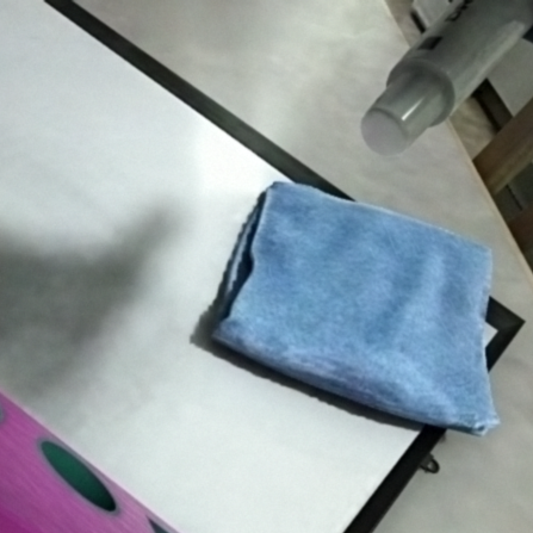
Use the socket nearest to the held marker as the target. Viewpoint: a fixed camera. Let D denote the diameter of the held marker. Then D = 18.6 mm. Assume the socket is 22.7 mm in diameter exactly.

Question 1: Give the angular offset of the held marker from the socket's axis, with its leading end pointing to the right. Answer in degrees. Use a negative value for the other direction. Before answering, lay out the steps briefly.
Leading end at (381, 135)
30 mm back along its center line: (460, 49)
If it were straight, that would be at (463, 48)
The difference has a component of 2.0 px to the left
At about 4.11 px/mm, that's 2.0 / 4.11 = 0.5 mm
Its rear end leans asin(0.5 / 30) = 1° that way, so its leading end points to the right
Answer: 1
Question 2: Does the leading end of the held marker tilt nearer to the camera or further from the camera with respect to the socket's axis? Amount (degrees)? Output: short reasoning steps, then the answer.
Leading end at (381, 135)
30 mm back along its center line: (460, 49)
If it were straight, that would be at (463, 48)
The difference has a component of 3.1 px further from the camera
At about 4.06 px/mm, that's 3.1 / 4.06 = 0.8 mm
Its rear end leans asin(0.8 / 30) = 2° that way, so its leading end points nearer to the camera
Answer: Nearer, 2 deg
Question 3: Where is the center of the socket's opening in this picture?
(79, 475)
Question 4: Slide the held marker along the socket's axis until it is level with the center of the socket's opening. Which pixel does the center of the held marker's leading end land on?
(70, 466)
